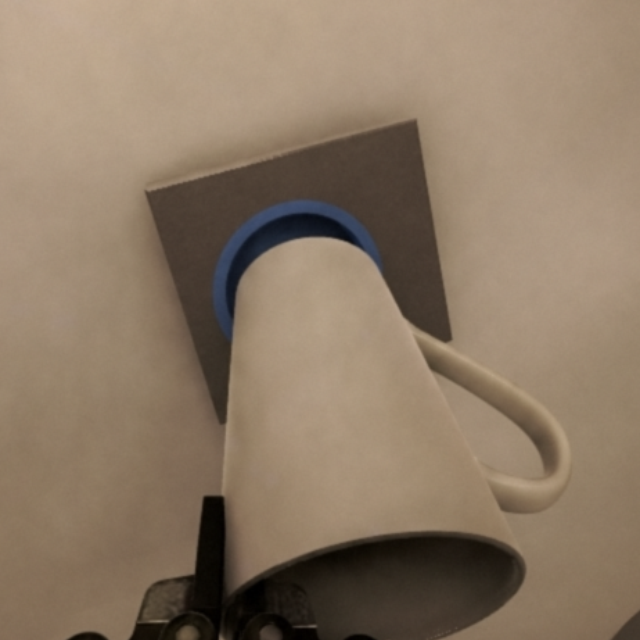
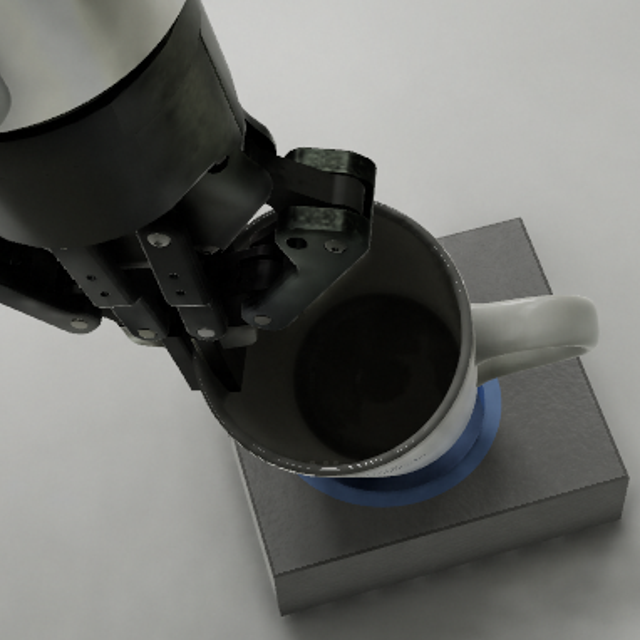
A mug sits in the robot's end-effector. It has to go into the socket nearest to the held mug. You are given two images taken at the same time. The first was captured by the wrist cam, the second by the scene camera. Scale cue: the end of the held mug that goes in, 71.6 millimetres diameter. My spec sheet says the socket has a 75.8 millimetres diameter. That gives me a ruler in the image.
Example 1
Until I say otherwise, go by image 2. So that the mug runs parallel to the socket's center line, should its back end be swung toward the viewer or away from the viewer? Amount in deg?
24 degrees away
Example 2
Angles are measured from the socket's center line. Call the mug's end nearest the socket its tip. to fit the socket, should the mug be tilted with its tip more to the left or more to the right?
left
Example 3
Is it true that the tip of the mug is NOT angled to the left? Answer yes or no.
yes
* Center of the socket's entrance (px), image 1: (301, 288)
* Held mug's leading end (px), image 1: (309, 296)
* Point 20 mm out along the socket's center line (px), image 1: (312, 300)
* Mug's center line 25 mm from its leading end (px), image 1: (317, 335)
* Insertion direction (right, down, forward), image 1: [-0.26, -0.21, 0.94]
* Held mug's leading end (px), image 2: (383, 382)
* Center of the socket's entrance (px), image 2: (384, 402)
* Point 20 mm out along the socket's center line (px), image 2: (383, 374)
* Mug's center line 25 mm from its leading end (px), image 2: (374, 374)
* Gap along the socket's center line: 15 mm
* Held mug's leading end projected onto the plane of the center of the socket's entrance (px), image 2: (384, 402)
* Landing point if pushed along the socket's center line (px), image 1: (301, 288)
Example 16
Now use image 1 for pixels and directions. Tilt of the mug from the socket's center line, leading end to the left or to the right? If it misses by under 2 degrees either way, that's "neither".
Right
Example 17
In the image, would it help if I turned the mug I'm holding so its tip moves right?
No
